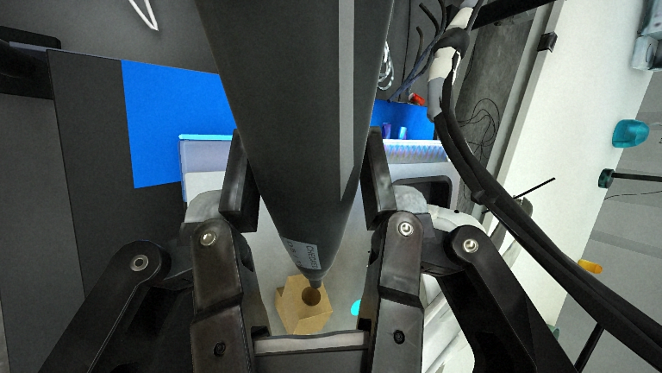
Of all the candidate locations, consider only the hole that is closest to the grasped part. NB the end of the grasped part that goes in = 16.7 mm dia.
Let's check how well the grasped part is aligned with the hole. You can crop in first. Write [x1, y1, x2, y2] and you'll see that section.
[240, 230, 360, 350]
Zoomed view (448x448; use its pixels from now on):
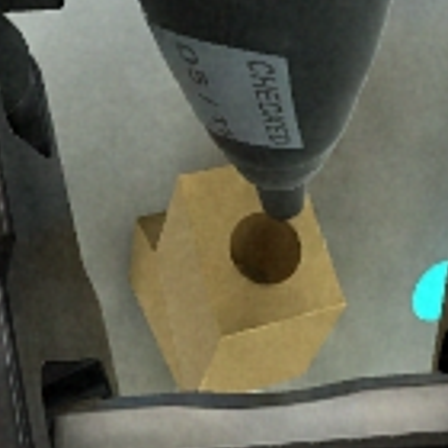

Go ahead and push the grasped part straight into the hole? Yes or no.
No. Tilt the grasped part's rear end 10 degrees right and 13 degrees to the far side, pivoting on its leading end. Move the grasped part 1 mm right and 4 mm to the far side. Then push it straight in.

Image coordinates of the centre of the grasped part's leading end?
[283, 198]

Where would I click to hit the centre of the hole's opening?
[265, 247]

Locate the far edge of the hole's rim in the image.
[279, 216]

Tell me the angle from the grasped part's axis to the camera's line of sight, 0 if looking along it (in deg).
21 degrees

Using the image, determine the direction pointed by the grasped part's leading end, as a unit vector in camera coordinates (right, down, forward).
[-0.02, 0.67, 0.74]

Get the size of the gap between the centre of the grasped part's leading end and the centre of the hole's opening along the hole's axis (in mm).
29 mm

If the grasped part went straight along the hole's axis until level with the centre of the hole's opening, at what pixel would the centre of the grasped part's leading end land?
[255, 259]

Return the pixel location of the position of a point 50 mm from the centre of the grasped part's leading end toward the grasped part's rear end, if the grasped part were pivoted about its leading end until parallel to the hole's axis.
[343, 62]
